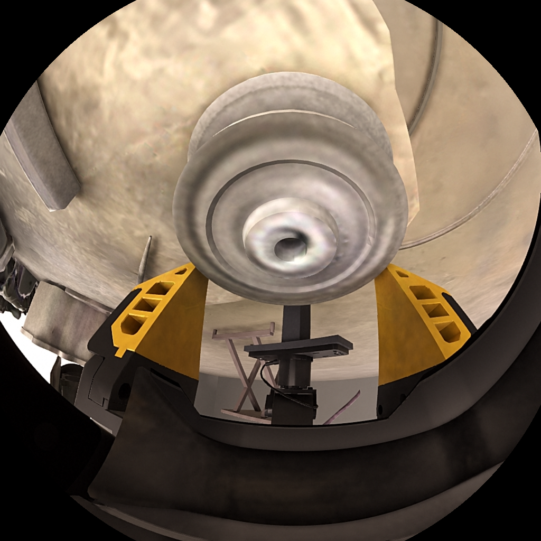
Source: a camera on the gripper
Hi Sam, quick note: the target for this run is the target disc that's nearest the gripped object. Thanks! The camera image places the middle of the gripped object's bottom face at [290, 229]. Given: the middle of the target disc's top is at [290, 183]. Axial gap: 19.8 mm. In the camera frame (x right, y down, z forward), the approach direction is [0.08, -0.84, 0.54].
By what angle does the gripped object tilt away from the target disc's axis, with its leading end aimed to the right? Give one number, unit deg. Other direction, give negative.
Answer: -1

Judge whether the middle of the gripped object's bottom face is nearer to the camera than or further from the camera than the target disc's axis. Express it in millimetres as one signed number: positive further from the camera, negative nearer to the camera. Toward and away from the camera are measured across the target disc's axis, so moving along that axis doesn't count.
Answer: 10.2

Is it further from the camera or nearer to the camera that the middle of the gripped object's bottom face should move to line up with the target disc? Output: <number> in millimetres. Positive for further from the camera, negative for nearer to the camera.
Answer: -10.2

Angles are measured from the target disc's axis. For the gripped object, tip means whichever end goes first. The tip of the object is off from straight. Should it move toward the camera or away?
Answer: toward

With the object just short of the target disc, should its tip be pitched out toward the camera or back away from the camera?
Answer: Out toward the camera

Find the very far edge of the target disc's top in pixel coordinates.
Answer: [288, 247]

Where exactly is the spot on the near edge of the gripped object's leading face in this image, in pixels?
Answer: [291, 109]

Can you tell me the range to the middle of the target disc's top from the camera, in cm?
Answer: 9.8 cm

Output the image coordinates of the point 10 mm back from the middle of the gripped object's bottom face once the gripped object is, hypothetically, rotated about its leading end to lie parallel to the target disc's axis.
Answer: [290, 247]

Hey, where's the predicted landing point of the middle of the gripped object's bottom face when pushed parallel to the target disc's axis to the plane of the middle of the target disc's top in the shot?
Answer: [291, 200]
